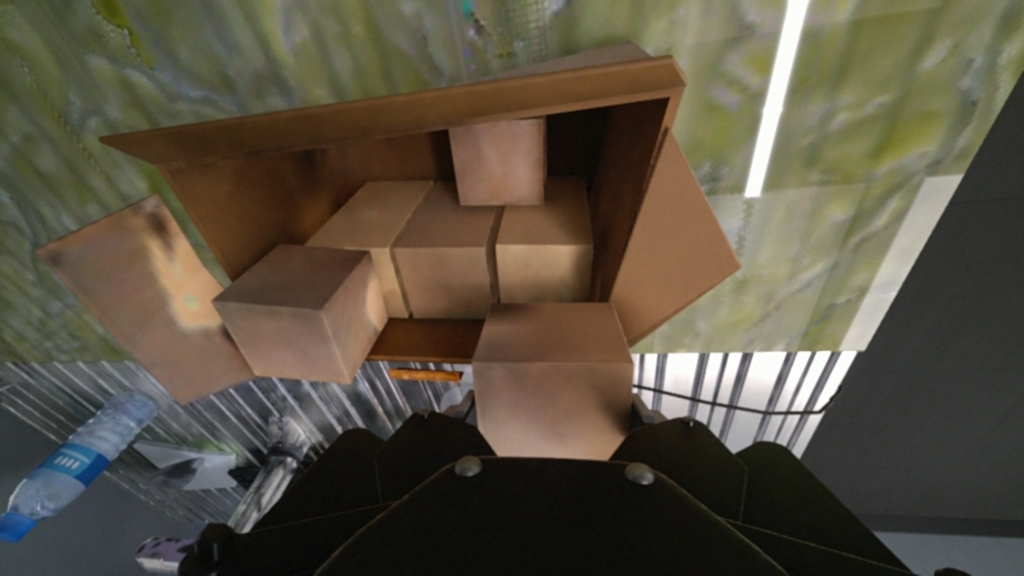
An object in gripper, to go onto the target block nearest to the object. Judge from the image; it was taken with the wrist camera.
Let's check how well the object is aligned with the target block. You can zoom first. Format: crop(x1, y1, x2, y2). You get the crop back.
crop(410, 170, 780, 540)
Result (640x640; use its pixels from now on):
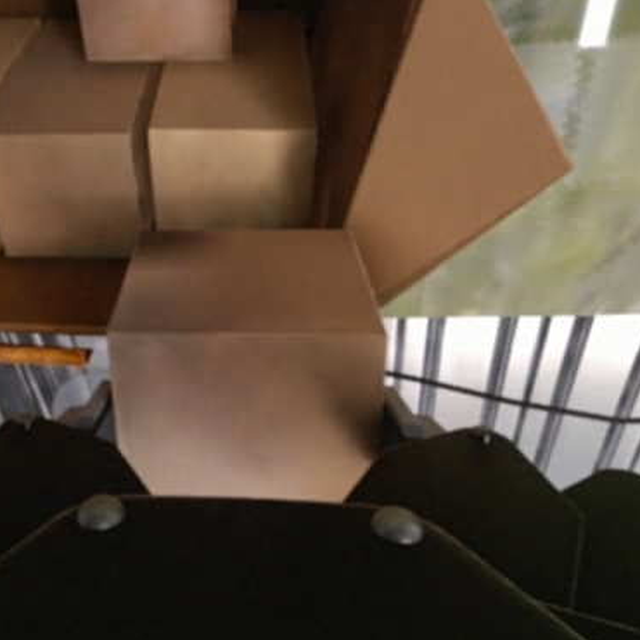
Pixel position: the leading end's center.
(244, 314)
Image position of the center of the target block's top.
(230, 197)
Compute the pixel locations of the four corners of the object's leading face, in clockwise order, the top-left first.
(140, 229), (350, 228), (341, 394), (151, 390)
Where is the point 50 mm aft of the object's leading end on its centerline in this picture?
(245, 426)
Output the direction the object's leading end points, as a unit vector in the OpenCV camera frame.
[0.09, -0.38, 0.92]
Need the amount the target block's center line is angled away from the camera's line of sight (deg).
37°
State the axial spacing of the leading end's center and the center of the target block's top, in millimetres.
47.0 mm
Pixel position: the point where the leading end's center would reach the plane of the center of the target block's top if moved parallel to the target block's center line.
(246, 218)
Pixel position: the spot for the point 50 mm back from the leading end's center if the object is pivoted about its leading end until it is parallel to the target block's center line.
(240, 464)
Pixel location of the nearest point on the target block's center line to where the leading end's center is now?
(225, 292)
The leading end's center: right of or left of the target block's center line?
right
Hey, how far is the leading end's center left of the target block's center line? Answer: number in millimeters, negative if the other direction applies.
-6.1
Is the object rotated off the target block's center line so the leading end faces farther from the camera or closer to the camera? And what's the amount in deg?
farther, 15°
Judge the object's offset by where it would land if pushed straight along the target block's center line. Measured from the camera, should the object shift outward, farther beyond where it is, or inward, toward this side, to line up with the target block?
Inward
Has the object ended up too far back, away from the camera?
Yes
